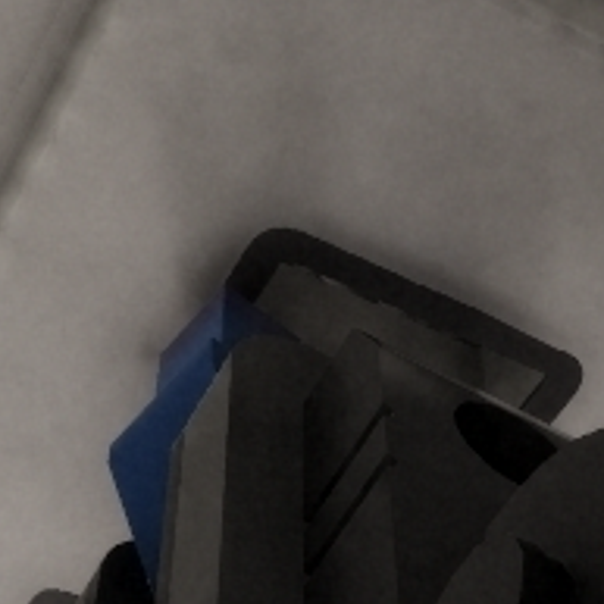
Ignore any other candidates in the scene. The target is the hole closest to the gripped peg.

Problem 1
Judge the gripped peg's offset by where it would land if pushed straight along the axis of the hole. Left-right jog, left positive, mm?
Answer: -5.3 mm
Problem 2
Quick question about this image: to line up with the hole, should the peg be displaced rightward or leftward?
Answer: It should be displaced rightward.
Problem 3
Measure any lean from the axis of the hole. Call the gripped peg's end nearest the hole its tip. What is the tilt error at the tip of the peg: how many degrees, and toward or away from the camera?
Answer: 9° away from the camera
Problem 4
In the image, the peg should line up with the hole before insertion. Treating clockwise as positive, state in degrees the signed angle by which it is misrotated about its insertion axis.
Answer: +11°
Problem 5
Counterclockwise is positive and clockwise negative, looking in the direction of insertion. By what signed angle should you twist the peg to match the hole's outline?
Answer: +11°
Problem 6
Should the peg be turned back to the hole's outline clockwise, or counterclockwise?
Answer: counterclockwise
